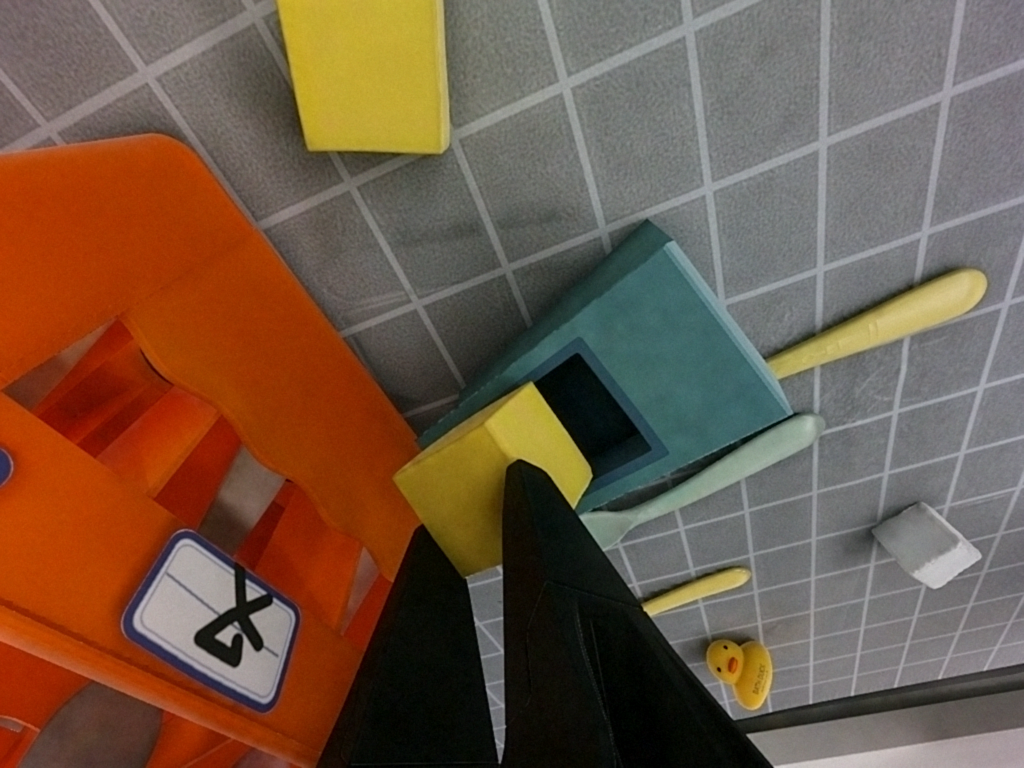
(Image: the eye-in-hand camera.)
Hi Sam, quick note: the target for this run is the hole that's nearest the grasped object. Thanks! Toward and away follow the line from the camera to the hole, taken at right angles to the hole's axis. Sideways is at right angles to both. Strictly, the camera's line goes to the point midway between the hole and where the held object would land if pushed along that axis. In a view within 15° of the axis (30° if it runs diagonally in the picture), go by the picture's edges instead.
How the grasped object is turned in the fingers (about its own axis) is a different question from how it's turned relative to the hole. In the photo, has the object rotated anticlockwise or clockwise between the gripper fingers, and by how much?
It has rotated 6° clockwise between the fingers.
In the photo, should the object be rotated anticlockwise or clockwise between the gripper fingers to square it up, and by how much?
It should be rotated 6° anticlockwise between the fingers.
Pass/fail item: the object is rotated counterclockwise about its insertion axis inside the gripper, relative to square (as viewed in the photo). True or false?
False
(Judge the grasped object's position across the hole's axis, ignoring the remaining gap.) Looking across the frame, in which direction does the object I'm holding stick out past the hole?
To the left.
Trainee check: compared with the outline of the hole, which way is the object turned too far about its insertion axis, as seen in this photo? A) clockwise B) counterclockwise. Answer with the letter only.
A
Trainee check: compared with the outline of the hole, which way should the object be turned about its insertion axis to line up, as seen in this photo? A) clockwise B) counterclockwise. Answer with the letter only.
B
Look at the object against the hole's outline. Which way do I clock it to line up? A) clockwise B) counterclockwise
B
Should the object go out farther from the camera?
No
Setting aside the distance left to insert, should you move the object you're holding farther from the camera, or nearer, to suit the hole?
Nearer
